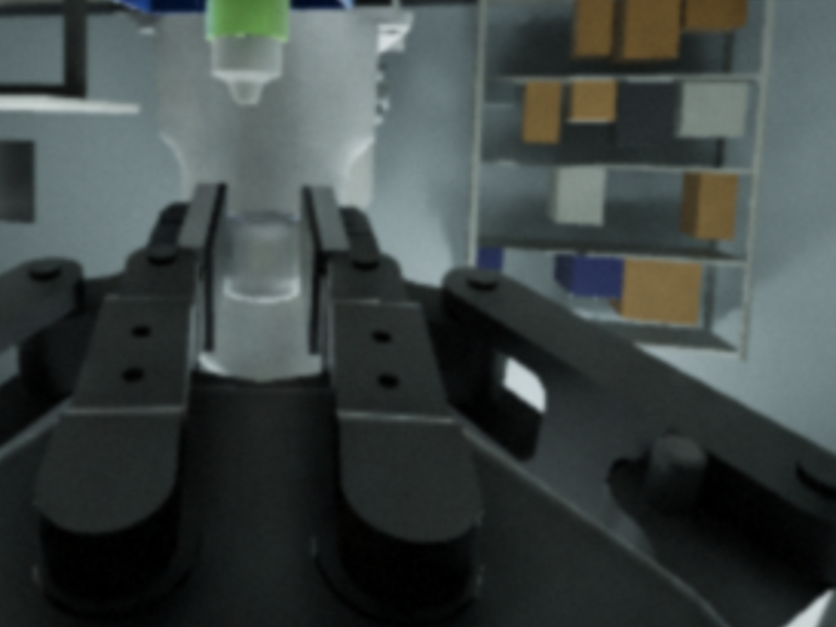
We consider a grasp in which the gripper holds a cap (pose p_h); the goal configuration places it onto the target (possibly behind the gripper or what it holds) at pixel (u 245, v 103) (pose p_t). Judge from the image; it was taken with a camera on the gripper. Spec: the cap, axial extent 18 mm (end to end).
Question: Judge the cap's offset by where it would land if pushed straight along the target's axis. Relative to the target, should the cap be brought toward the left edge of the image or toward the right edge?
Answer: It should be brought toward the left edge.
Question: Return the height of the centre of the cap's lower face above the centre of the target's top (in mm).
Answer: 26
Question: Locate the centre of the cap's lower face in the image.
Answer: [263, 215]
